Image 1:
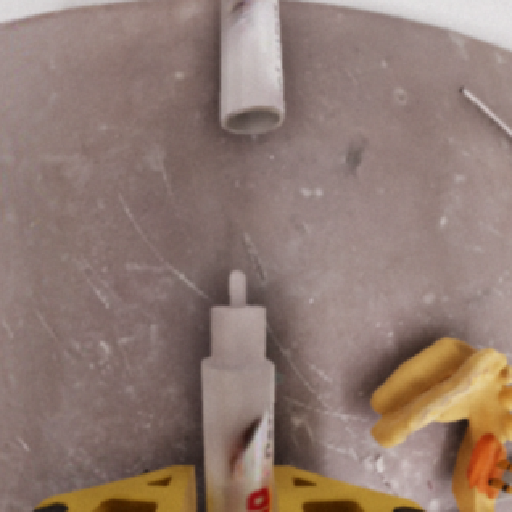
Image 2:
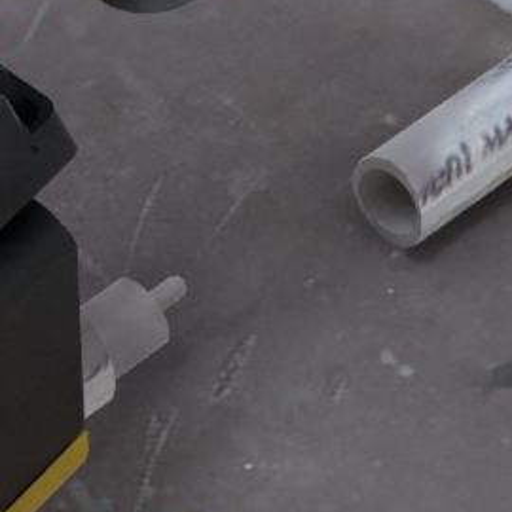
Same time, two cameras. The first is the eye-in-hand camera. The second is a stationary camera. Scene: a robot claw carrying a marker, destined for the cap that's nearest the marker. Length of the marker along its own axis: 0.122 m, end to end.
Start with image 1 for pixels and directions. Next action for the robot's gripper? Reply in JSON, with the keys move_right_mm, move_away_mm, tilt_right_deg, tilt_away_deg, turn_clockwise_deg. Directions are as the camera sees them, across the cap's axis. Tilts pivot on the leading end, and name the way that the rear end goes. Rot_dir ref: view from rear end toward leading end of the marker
{"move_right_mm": 3.3, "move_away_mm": 7.3, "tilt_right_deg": -1, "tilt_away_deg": -1, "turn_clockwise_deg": 0}
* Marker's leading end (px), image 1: (237, 270)
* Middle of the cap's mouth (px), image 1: (252, 121)
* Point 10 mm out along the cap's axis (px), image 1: (252, 160)
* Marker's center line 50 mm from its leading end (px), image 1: (238, 493)
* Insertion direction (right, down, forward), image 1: [0.00, -1.00, -0.02]
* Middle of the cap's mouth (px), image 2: (387, 201)
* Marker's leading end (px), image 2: (183, 281)
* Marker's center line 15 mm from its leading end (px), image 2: (102, 339)
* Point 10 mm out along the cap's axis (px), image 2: (337, 237)
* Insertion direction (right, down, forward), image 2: [0.70, -0.52, 0.49]
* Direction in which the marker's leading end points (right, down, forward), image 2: [0.69, -0.54, 0.49]
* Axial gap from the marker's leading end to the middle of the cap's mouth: 35 mm
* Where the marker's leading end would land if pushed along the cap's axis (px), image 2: (367, 153)
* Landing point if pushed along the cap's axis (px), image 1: (237, 108)
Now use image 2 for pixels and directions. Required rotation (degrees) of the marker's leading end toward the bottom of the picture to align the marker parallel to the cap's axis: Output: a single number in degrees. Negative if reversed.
1
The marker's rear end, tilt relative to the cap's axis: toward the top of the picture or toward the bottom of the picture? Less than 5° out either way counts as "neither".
neither
